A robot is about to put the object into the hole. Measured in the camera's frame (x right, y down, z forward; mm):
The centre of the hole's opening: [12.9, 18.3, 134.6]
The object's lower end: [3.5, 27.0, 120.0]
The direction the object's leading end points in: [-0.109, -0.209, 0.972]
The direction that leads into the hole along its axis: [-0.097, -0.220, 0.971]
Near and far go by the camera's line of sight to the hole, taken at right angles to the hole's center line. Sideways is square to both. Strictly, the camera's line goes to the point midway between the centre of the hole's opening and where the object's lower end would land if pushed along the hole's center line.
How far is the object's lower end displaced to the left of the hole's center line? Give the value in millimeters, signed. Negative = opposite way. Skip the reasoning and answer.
+12
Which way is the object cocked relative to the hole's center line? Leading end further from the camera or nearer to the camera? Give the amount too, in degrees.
0 degrees
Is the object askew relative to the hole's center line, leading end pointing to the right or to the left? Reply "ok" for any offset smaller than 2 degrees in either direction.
ok
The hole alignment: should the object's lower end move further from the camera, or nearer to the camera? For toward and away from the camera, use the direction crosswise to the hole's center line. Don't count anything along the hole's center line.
nearer
